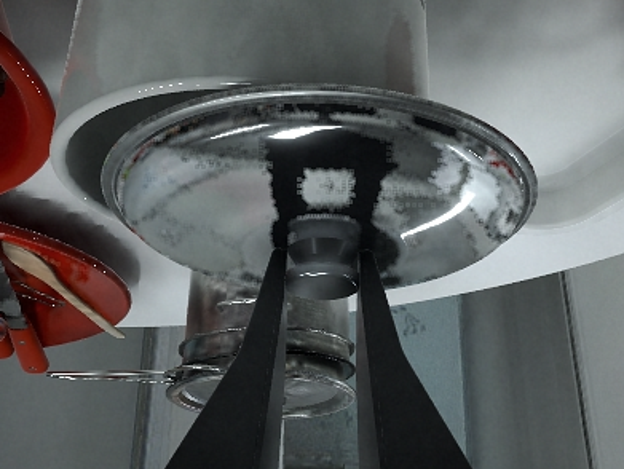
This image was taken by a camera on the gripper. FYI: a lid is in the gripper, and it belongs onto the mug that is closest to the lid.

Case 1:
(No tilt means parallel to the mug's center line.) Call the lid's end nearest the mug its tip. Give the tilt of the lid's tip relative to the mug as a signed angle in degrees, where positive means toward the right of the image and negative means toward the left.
+2°
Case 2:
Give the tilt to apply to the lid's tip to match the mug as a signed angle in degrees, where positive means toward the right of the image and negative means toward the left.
-2°
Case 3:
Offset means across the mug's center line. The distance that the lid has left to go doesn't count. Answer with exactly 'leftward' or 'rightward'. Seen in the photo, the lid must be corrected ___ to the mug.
leftward
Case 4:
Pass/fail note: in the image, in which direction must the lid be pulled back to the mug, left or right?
Left
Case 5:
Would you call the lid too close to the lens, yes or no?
No
